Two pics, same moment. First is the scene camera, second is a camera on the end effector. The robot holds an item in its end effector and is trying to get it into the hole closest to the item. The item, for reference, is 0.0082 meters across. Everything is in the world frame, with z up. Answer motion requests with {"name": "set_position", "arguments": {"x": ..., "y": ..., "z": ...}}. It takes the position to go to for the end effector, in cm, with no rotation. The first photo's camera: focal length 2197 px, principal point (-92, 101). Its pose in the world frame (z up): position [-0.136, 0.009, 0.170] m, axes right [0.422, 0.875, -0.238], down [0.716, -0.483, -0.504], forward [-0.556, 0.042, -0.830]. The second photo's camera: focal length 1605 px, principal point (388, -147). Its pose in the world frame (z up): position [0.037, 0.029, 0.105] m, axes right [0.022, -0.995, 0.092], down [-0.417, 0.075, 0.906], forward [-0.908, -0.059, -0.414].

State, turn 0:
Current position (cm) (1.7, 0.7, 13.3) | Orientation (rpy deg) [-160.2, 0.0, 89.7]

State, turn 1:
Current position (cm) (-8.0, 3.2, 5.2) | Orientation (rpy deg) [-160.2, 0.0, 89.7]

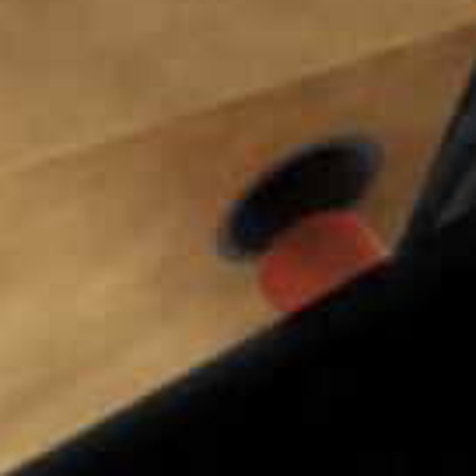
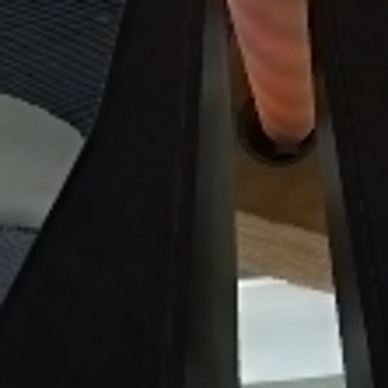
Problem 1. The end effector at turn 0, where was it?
(1.7, 0.7, 13.3)

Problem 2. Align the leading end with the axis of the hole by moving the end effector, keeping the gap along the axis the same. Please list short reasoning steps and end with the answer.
Now at (-8.0, 3.2, 5.2)
Move by (0.0, 0.2, 0.0)
x: -8.0 + 0.0 = -8.0
y: 3.2 + 0.2 = 3.4
z: 5.2 + 0.0 = 5.2
=> {"name": "set_position", "arguments": {"x": -8.0, "y": 3.4, "z": 5.2}}

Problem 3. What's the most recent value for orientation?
[-160.2, 0.0, 89.7]
